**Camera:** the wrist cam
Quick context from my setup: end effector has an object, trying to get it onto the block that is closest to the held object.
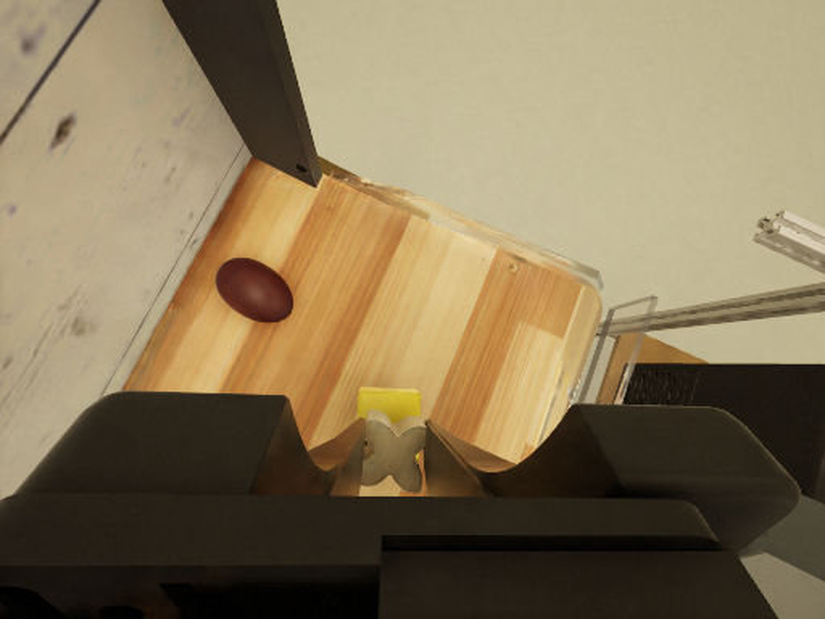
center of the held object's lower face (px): (391, 440)
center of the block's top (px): (388, 425)
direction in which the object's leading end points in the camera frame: [-0.09, 0.12, 0.99]
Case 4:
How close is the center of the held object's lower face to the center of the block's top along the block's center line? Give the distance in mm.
Can't tell exactly from nearly end-on: probably 0 to 17 mm. A look from the side would settle it.
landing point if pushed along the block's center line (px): (390, 439)
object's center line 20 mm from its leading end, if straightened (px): (393, 451)
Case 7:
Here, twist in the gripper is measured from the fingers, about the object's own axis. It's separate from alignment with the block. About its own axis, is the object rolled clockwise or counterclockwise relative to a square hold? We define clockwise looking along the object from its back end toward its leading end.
clockwise
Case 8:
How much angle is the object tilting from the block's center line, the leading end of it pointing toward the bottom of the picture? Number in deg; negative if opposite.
-1
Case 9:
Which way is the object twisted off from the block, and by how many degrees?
Clockwise, 7°
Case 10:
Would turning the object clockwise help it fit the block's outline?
No.
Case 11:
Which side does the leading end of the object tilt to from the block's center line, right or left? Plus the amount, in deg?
right, 1 deg
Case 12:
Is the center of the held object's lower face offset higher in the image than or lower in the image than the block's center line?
lower
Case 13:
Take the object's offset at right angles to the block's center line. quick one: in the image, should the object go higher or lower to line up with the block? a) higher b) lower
a
